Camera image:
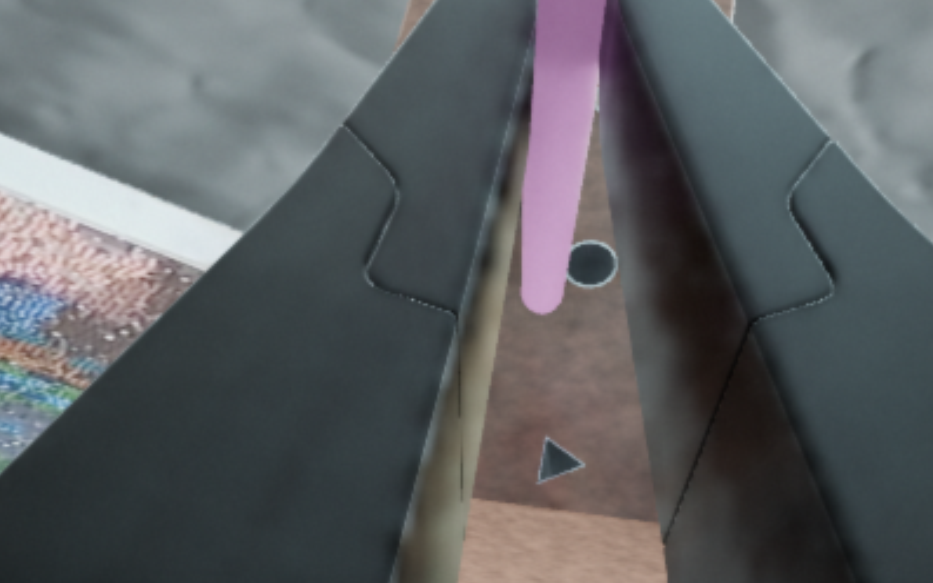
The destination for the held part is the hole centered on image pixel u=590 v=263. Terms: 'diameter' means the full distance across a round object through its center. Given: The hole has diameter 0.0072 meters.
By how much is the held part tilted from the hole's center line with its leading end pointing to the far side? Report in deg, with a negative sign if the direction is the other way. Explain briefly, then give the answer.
If it were straight, the held part would be seen about 31° from end-on
It's seen about 29° from end-on
Its tail end leans 31 - 29 = 2° to the near side, so its leading end points to the far side
Answer: 2
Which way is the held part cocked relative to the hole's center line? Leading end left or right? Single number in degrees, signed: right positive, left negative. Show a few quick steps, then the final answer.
Leading end at (541, 297)
50 mm back along its center line: (564, 43)
If it were straight, that would be at (510, 29)
The difference has a component of 52.6 px right
At about 10.54 px/mm, that's 52.6 / 10.54 = 5.0 mm
Its tail end leans asin(5.0 / 50) = 6° that way, so its leading end points left
Answer: -6
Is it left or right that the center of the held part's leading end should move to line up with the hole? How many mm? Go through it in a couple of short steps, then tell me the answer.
Leading end at (541, 297), hole at (590, 263)
Gap along the axis ≈ 12.9 mm
Pushed straight in, it lands at (547, 344)
Its miss has a component of 49.2 px left
Scale that way ≈ 7.06 px/mm
Offset = 49.2 / 7.06 = 7.0 mm
Answer: 7.0 mm right
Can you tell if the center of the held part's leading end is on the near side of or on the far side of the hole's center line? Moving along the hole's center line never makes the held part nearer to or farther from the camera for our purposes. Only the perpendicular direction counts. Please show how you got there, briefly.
Leading end at (541, 297), hole at (590, 263)
Gap along the axis ≈ 12.9 mm
Pushed straight in, it lands at (547, 344)
Its miss has a component of 77.5 px to the near side
Scale that way ≈ 6.09 px/mm
Offset = 77.5 / 6.09 = 12.7 mm
Answer: near side
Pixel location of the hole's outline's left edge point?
(565, 265)
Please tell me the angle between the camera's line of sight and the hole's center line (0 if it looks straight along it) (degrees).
32
